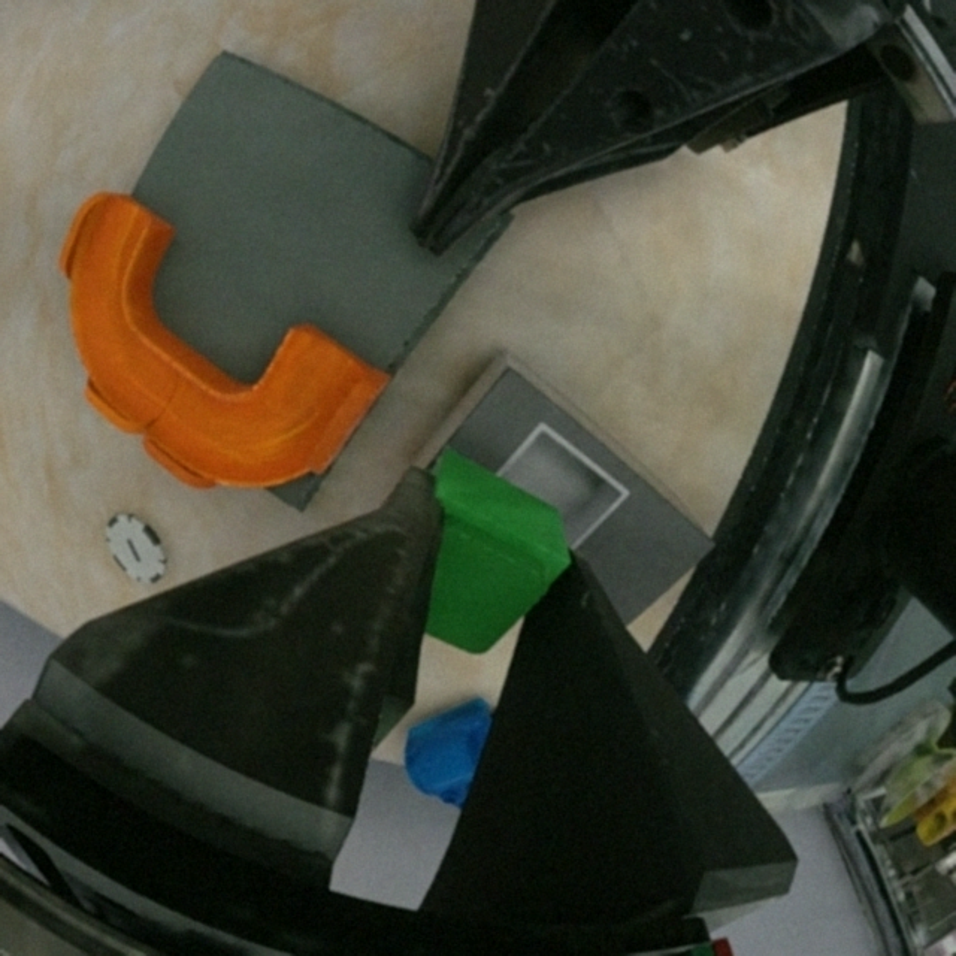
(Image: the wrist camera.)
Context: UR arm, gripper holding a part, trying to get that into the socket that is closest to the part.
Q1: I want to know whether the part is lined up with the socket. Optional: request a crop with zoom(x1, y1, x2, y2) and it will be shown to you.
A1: zoom(240, 180, 800, 740)
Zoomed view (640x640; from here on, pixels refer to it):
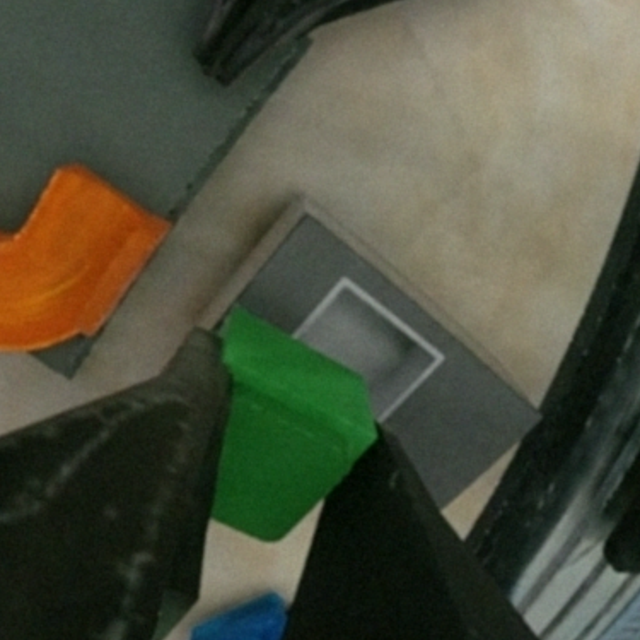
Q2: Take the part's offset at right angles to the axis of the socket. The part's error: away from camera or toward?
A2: Toward the camera.
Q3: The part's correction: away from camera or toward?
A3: Away from the camera.
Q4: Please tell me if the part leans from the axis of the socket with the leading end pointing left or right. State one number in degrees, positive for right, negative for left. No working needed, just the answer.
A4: 1.4
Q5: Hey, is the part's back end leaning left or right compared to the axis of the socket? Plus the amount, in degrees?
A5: left, 1.4°
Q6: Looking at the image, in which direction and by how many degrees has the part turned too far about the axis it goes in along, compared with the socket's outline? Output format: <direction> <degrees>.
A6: counterclockwise 6.3
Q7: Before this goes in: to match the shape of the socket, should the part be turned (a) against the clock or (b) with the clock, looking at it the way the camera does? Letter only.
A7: b
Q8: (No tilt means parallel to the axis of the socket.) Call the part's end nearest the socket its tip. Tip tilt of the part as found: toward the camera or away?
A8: As found, the tip is tilted 4.5° toward the camera.
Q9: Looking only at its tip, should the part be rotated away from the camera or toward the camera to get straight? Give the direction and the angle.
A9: Away from the camera, 4.5°
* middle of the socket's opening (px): [348, 370]
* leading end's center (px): [259, 398]
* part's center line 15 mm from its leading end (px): [254, 444]
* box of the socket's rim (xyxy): [258, 283, 437, 446]
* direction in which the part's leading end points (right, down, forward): [0.04, -0.47, 0.88]
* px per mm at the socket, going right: 4.0
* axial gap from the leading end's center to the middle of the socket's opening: 22.3 mm
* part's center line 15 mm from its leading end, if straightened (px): [255, 439]
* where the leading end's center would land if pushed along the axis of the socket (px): [264, 352]
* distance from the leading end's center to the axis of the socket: 21.3 mm
